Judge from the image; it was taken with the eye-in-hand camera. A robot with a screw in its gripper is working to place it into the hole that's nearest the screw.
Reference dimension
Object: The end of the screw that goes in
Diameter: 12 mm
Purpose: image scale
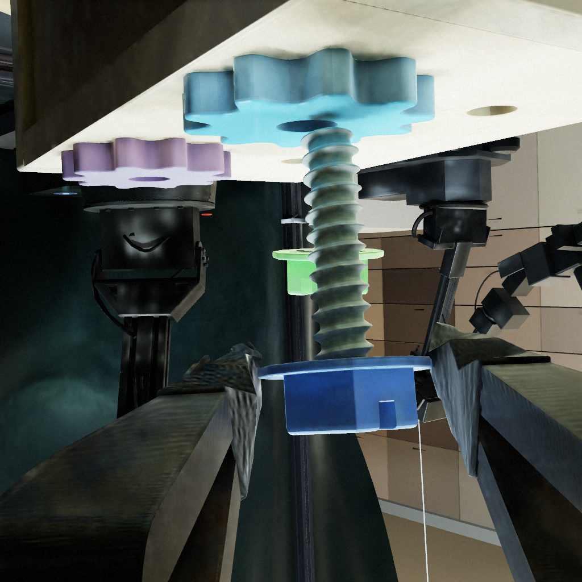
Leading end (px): [326, 134]
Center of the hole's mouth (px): [306, 126]
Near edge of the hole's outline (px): [306, 120]
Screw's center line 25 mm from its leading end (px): [334, 253]
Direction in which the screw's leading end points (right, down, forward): [-0.06, -0.99, 0.16]
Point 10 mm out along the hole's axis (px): [308, 173]
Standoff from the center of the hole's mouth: 3.3 mm
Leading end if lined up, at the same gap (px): [307, 142]
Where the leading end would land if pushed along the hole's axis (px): [325, 118]
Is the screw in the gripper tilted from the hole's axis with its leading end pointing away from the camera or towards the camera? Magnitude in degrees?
11° away
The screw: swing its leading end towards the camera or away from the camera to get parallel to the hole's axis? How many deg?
11° towards
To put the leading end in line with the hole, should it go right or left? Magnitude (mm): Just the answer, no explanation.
4.0 mm left
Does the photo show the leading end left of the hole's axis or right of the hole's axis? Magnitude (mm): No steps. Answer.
4.0 mm right
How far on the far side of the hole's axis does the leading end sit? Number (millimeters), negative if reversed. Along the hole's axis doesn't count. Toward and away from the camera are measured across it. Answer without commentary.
-7.4
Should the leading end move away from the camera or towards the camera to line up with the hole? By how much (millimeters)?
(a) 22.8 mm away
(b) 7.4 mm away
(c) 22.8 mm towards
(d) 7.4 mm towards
b
